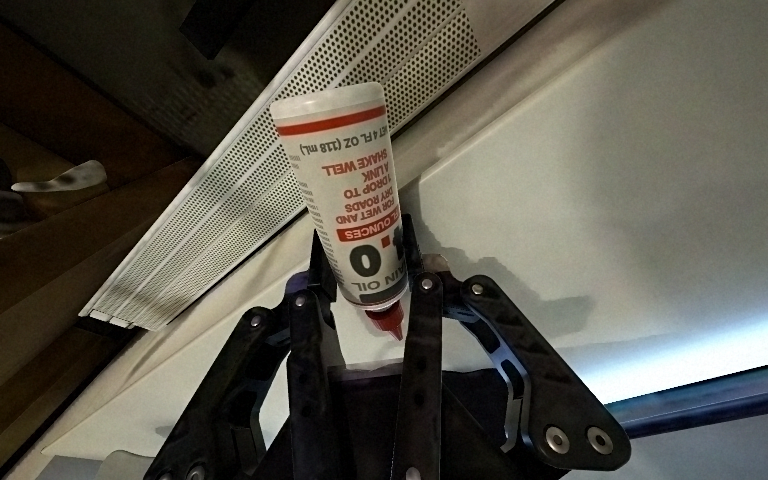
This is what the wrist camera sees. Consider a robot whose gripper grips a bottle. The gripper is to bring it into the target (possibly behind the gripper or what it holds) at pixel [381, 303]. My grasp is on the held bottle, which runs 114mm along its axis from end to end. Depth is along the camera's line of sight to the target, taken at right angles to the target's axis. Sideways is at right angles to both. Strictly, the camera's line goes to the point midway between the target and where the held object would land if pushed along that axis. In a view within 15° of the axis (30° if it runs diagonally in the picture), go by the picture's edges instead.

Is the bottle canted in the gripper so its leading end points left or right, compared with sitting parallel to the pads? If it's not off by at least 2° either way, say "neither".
neither
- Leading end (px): (379, 300)
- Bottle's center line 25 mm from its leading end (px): (372, 271)
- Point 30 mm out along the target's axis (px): (365, 272)
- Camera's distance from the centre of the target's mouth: 15.3 cm
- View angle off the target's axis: 41°
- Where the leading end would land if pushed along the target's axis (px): (381, 303)
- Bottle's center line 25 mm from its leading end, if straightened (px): (366, 274)
